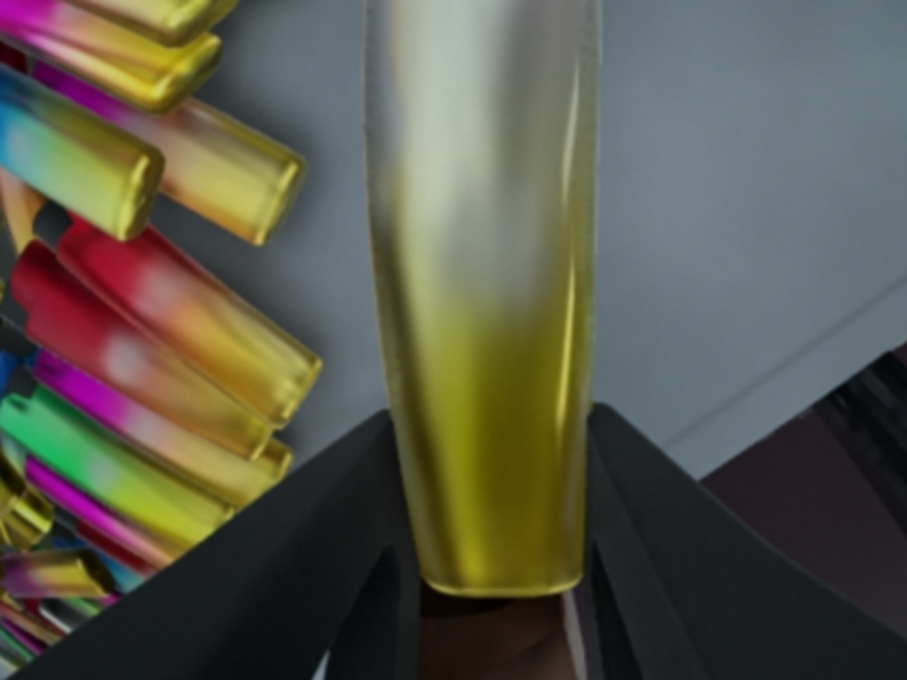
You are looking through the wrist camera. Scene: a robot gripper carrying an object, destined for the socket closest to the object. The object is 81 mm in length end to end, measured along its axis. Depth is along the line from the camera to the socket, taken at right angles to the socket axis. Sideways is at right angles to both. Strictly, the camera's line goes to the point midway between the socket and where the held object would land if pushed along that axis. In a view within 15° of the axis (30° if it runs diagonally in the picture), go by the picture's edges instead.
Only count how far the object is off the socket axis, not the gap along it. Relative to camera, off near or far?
Near
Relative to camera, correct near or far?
Far
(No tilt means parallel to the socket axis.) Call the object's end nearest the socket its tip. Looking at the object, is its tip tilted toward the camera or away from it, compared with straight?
toward
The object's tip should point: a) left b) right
b
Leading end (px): (504, 574)
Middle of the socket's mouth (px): (444, 582)
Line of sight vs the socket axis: 43°
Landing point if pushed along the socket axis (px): (510, 592)
